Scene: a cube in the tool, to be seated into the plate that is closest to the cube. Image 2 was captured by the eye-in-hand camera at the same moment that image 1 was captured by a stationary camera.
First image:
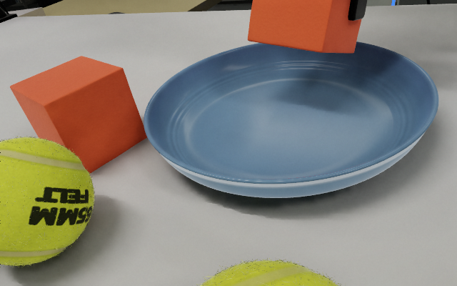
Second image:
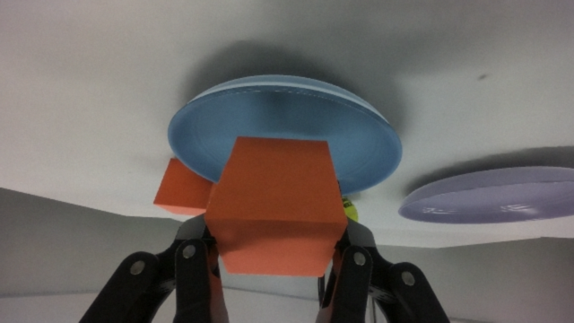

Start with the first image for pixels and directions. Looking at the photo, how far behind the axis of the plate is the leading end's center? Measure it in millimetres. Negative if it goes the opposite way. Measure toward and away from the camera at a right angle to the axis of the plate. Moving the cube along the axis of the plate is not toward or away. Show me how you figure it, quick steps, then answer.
The first image: leading end at (301, 47), plate at (280, 88)
The second image: leading end at (281, 172), plate at (283, 170)
Let g be the gap along the axis, d the offset away from the first image's camera, and s the offset to the right in the first image
s ≈ 17.3 mm
In the first image it looks 28.9 mm out along the axis: 0.89 g + 0.46 d - 0.02 s = 28.9
In the second image it looks 1.4 mm out along the axis: 0.91 g - 0.35 d - 0.22 s = 1.4
Solving: g = 17.3 mm, d = 30.1 mm
Answer: +30.1
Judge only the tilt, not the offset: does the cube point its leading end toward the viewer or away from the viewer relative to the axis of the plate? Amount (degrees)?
Toward, 18 degrees
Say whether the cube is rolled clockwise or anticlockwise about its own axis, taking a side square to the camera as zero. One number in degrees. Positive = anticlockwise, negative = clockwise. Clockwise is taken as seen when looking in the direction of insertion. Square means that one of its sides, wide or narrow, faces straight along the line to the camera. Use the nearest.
-26
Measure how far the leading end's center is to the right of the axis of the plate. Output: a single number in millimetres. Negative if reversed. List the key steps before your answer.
Leading end at (301, 47), plate at (280, 88)
Gap along the axis ≈ 17.2 mm
Pushed straight in, it lands at (302, 68)
Its miss has a component of 23.5 px to the right
Scale that way ≈ 1.36 px/mm
Offset = 23.5 / 1.36 = 17.3 mm
Answer: +17.3
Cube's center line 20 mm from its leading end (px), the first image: (306, 19)
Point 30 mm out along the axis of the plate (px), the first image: (277, 48)
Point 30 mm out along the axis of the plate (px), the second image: (280, 200)
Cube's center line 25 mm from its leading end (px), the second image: (279, 198)
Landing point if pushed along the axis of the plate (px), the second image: (283, 152)
